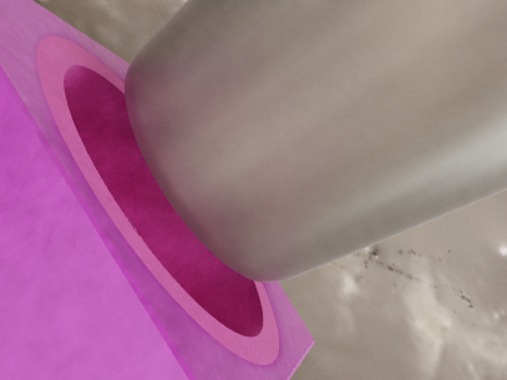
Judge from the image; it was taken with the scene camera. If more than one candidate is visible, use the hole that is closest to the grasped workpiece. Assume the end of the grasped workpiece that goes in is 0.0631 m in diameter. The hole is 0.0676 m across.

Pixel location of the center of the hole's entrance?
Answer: (175, 202)

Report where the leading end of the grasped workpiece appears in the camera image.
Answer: (213, 171)

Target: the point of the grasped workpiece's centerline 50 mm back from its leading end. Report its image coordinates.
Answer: (409, 42)

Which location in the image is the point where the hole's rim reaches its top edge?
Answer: (79, 65)

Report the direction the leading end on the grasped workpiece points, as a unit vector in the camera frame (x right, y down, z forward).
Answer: [-0.80, 0.43, 0.42]

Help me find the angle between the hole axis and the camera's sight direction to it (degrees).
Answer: 76 degrees

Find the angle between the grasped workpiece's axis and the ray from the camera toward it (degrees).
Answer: 67 degrees

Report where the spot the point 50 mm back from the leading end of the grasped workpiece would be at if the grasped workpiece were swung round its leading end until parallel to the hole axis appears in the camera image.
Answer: (404, 39)

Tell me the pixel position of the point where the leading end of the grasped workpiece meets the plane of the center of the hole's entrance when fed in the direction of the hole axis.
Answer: (182, 193)

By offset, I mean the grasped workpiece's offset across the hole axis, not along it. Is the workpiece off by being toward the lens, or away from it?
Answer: Away from the lens, 10 mm.

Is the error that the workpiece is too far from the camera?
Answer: Yes

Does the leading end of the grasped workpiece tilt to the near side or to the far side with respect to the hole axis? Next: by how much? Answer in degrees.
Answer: Far side, 13 degrees

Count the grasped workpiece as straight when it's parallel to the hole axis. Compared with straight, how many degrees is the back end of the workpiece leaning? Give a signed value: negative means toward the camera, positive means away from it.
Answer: -13°

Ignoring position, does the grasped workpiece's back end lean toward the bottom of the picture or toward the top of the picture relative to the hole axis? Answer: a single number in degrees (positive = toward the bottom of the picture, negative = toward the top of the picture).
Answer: 1

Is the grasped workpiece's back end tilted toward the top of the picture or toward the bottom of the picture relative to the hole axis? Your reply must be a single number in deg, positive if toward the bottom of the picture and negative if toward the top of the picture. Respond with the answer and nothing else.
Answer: 1
